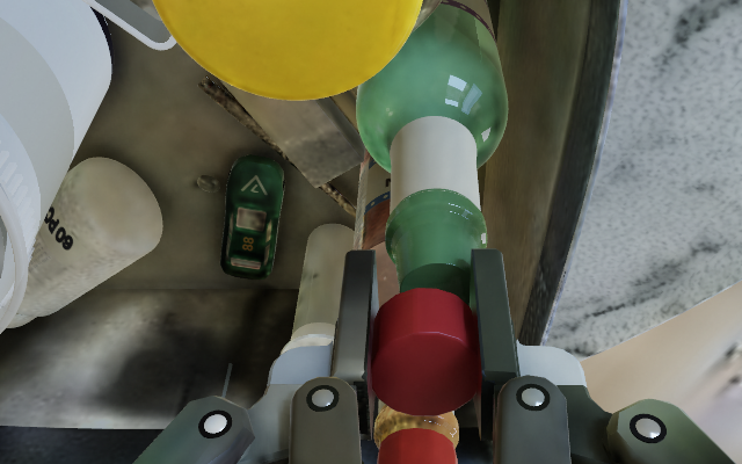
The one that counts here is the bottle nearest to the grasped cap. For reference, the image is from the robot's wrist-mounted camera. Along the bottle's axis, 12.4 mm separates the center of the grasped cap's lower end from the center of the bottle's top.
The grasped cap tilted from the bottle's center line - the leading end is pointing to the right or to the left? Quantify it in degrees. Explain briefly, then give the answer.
Leading end at (424, 329)
10 mm back along its center line: (425, 361)
If it were straight, that would be at (425, 364)
The difference has a component of 0.5 px to the right
At about 4.83 px/mm, that's 0.5 / 4.83 = 0.1 mm
Its tail end leans asin(0.1 / 10) = 1° that way, so its leading end points to the left
Answer: Left, 1°

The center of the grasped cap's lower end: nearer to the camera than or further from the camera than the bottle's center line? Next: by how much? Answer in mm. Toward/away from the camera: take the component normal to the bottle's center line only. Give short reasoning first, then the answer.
Leading end at (424, 329), bottle at (437, 291)
Gap along the axis ≈ 12.4 mm
Pushed straight on, it lands at (423, 290)
Its miss has a component of 1.5 px nearer to the camera
Scale that way ≈ 3.17 px/mm
Offset = 1.5 / 3.17 = 0.5 mm
Answer: Nearer, 0.5 mm

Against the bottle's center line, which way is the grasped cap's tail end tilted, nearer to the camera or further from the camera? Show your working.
Leading end at (424, 329)
10 mm back along its center line: (425, 361)
If it were straight, that would be at (425, 364)
The difference has a component of 3.0 px nearer to the camera
At about 3.25 px/mm, that's 3.0 / 3.25 = 0.9 mm
Its tail end leans asin(0.9 / 10) = 5° that way, so its leading end points further from the camera
Answer: Nearer
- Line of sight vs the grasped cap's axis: 41°
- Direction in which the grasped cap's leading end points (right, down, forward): [0.04, -0.55, 0.84]
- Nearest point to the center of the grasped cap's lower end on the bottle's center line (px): (439, 330)
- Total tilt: 5°
